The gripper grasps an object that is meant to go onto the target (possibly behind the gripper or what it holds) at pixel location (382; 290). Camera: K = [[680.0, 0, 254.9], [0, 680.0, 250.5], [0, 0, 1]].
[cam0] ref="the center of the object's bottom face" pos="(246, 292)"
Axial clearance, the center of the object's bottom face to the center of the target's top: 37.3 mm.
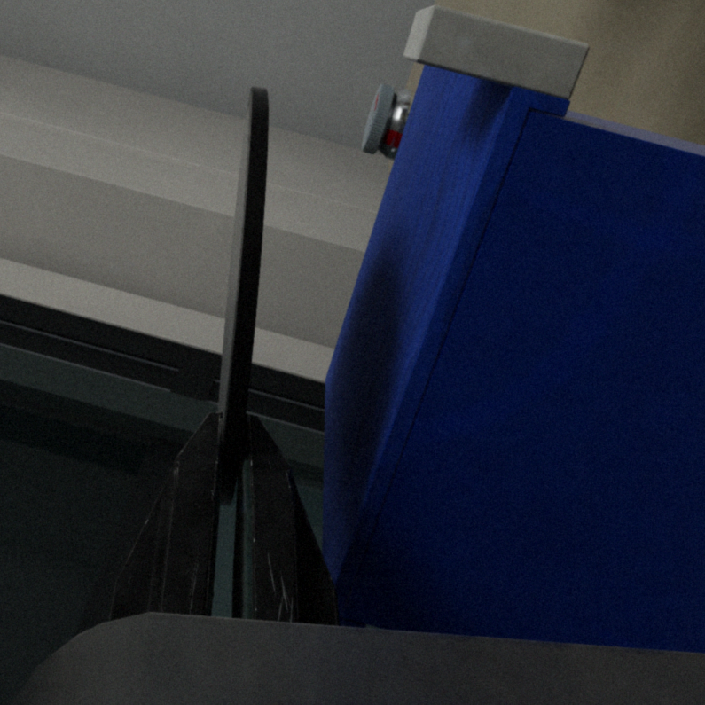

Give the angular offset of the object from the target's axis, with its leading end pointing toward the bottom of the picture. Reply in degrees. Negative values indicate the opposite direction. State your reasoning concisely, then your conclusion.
Leading end at (246, 292)
10 mm back along its center line: (207, 289)
If it were straight, that would be at (209, 282)
The difference has a component of 6.7 px toward the bottom of the picture
At about 3.86 px/mm, that's 6.7 / 3.86 = 1.7 mm
Its tail end leans asin(1.7 / 10) = 10° that way, so its leading end points toward the top of the picture
=> -10
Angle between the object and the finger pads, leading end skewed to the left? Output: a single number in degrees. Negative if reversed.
-90
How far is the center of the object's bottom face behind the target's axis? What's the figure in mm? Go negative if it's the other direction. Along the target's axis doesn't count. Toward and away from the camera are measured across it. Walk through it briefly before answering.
Leading end at (246, 292), target at (382, 290)
Gap along the axis ≈ 37.3 mm
Pushed straight on, it lands at (385, 330)
Its miss has a component of 13.2 px toward the viewer
Scale that way ≈ 0.65 px/mm
Offset = 13.2 / 0.65 = 20.3 mm
=> -20.3
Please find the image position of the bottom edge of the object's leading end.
(228, 494)
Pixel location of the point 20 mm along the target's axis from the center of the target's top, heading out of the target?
(315, 272)
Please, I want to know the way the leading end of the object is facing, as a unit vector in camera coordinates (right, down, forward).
[0.99, 0.09, 0.05]
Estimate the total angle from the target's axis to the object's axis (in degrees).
11
